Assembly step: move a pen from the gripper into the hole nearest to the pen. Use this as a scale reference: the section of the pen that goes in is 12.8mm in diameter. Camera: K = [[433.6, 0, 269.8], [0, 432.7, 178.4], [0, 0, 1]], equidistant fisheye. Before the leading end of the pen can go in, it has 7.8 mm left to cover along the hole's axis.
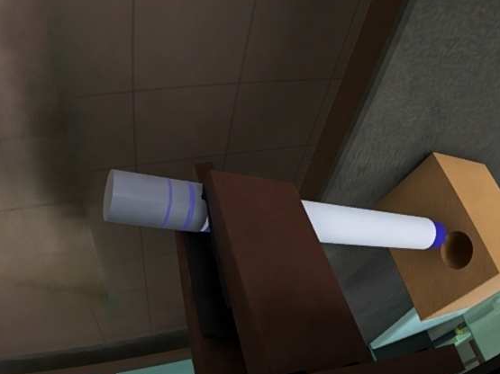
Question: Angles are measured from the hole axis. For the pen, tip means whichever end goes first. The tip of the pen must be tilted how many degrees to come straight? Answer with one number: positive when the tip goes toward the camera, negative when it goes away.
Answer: -4.1°
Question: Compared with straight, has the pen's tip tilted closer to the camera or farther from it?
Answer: Closer to the camera.
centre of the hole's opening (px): (456, 250)
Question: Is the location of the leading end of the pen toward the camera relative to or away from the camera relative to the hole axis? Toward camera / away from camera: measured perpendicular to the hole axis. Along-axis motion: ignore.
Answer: away
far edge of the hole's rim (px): (440, 250)
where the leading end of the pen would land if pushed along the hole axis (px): (445, 234)
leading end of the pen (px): (435, 234)
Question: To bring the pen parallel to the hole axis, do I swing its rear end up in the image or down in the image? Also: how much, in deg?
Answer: 4.7 degrees down
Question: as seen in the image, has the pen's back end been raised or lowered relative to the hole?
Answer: it's been raised.
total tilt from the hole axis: 6.3 degrees
